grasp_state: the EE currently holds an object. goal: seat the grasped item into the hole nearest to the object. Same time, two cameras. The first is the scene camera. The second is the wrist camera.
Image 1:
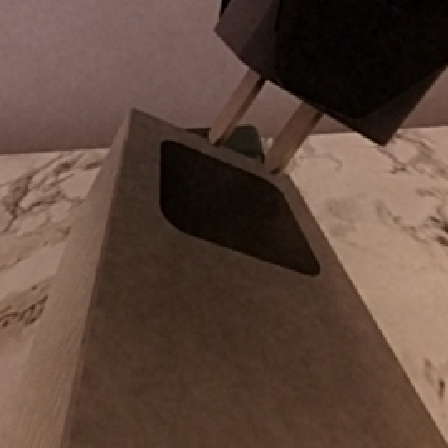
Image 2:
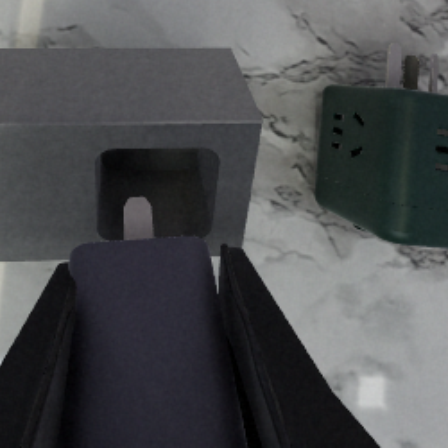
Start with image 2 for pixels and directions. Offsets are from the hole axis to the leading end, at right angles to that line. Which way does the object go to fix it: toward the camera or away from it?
Away from the camera, 6.4 mm.
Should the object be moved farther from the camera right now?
Yes
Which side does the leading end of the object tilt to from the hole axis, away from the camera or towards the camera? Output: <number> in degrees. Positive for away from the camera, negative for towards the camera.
-4
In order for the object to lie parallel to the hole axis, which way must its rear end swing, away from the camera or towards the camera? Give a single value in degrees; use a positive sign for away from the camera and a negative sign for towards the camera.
-4
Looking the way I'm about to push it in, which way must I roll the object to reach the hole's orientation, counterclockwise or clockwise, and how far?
Clockwise, 3°.
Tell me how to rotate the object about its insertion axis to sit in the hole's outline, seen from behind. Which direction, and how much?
Clockwise, 3 degrees
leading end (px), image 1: (241, 156)
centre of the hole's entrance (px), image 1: (233, 199)
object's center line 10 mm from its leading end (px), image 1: (272, 111)
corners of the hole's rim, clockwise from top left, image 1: (160, 134), (278, 184), (329, 283), (159, 224)
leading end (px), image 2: (137, 216)
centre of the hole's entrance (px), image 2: (156, 197)
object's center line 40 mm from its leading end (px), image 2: (148, 426)
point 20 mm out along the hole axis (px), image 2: (162, 265)
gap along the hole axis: 11.6 mm
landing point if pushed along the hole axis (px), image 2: (136, 180)
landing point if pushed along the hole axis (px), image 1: (211, 205)
